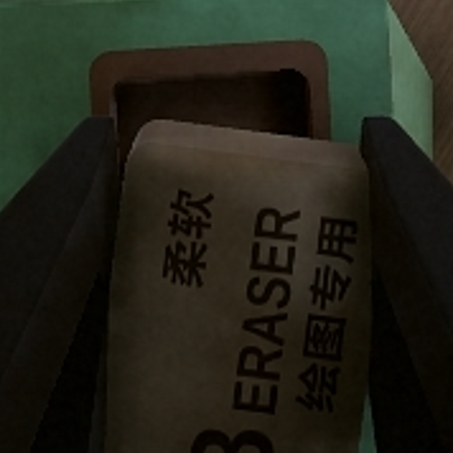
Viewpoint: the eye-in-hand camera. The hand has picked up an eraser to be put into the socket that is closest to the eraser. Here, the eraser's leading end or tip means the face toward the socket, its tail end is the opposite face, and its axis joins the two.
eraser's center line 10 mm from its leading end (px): (234, 356)
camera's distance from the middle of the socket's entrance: 15.5 cm
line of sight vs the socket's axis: 18 degrees
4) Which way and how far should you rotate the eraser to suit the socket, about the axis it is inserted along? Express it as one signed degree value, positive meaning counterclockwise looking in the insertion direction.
+10°
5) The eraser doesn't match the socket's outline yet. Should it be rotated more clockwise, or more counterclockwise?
It should be rotated more counterclockwise.
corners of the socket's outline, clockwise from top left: (108, 80), (309, 68), (326, 378), (125, 391)
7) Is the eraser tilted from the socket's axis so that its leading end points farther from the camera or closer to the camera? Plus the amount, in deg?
farther, 2 degrees
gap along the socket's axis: 2.9 cm
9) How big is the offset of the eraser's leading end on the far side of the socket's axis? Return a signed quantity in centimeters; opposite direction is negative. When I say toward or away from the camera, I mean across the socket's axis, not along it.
0.0
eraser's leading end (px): (235, 316)
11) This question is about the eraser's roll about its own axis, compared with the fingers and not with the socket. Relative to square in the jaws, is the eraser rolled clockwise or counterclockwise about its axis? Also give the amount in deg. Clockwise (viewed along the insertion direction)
clockwise, 8 degrees
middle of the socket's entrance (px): (217, 229)
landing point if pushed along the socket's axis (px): (230, 225)
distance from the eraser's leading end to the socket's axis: 0.2 cm
